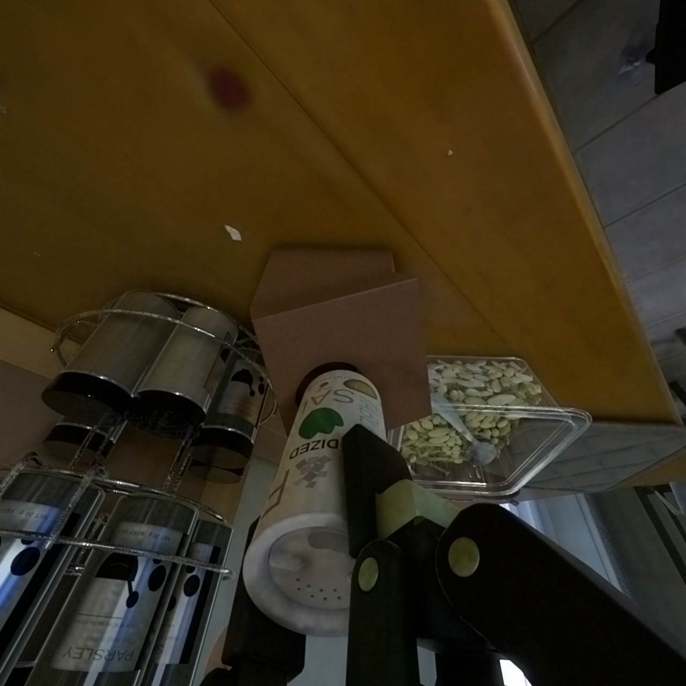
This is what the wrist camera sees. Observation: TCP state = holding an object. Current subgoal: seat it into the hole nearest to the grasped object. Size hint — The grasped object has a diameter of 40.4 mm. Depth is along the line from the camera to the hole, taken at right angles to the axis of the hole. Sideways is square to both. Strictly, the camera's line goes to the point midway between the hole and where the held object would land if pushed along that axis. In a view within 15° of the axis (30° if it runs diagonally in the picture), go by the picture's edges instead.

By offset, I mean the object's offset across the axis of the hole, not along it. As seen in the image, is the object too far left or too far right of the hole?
Too far right

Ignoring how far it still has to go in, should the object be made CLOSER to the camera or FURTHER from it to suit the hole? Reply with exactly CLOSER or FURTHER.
CLOSER

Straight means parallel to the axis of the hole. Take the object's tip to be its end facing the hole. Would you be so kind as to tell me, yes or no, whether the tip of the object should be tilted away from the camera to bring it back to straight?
No

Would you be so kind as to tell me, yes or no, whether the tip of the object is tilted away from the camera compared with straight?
Yes

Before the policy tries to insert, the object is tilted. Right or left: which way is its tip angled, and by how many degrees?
Right, 17 degrees

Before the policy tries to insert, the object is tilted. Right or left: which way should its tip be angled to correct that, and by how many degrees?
Left, 17 degrees
